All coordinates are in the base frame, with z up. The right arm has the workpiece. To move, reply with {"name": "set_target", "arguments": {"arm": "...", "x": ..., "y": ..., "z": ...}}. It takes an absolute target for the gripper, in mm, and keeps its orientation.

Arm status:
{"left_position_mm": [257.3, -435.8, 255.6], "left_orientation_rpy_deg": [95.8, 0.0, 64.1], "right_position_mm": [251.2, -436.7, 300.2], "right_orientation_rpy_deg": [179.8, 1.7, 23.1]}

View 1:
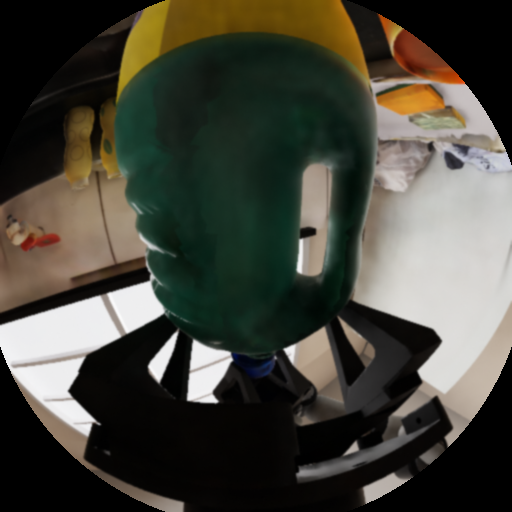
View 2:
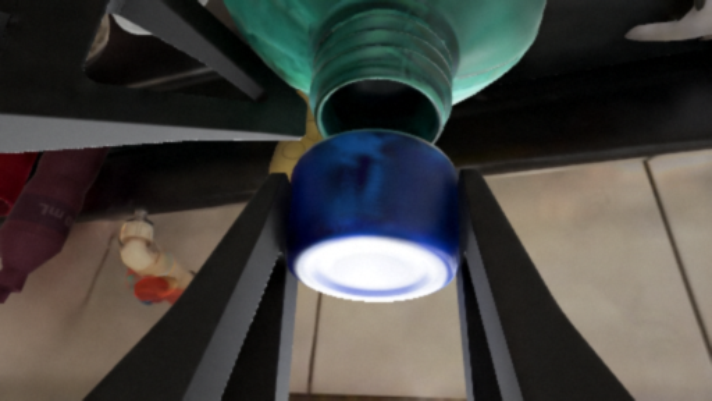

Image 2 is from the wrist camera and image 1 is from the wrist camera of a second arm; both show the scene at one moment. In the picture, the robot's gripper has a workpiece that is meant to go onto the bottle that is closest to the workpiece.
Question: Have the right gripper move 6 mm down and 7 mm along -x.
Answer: {"name": "set_target", "arguments": {"arm": "right", "x": 244.2, "y": -436.7, "z": 294.2}}
